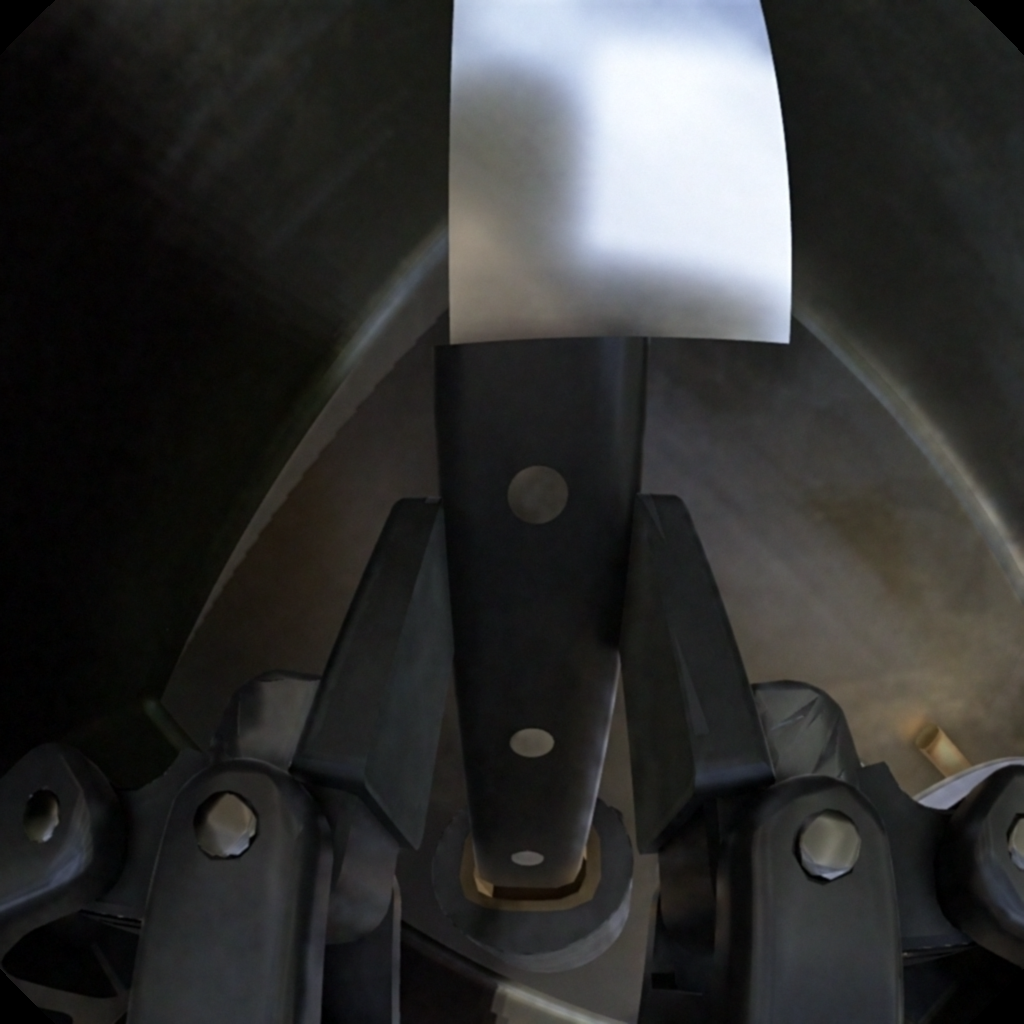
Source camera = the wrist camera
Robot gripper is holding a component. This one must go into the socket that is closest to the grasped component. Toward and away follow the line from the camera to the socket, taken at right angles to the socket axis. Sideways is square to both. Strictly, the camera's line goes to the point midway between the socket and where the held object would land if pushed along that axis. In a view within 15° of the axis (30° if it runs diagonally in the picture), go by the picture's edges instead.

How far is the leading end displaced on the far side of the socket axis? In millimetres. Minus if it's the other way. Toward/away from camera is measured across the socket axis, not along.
0
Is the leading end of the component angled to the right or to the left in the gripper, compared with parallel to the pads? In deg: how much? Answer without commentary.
0°
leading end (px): [528, 854]
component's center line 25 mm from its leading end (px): [529, 804]
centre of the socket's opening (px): [529, 861]
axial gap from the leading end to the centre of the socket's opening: 4 mm
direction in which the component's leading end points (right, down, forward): [0.02, 0.93, 0.35]
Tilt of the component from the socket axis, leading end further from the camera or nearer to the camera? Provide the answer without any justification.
nearer
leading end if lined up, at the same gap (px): [527, 855]
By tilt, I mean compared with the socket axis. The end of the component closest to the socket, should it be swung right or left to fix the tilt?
It should be swung right.
